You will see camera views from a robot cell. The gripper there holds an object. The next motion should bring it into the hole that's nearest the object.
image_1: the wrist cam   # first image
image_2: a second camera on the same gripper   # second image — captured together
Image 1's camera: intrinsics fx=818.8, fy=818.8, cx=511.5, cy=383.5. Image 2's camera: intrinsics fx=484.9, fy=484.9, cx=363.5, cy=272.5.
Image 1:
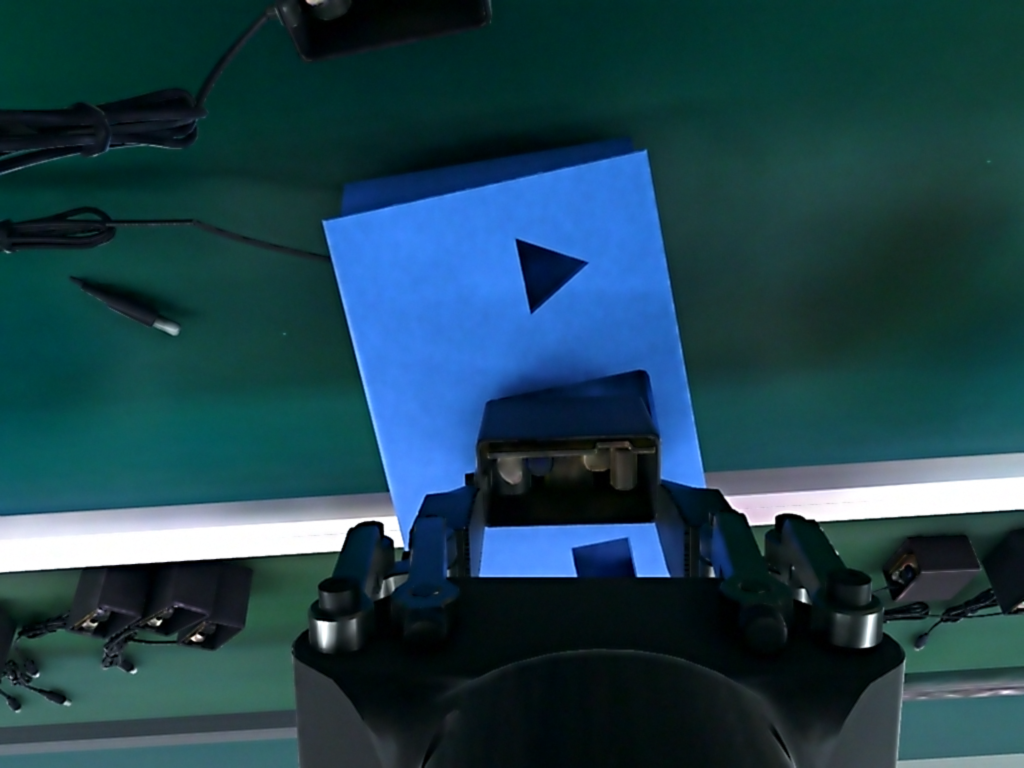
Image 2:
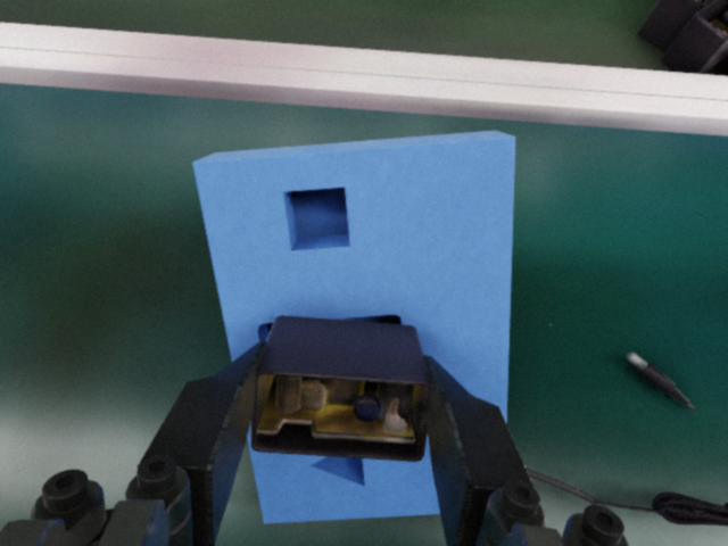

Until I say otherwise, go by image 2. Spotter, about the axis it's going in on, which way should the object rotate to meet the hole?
Counterclockwise
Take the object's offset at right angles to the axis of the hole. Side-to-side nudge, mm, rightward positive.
-4 mm
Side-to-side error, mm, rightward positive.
4 mm
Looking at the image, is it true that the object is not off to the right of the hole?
No
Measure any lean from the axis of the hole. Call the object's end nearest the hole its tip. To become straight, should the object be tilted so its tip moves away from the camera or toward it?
It should be tilted so its tip moves toward the camera.
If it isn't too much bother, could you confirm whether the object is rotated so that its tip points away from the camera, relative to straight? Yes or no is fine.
Yes
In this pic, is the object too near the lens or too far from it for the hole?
Too near
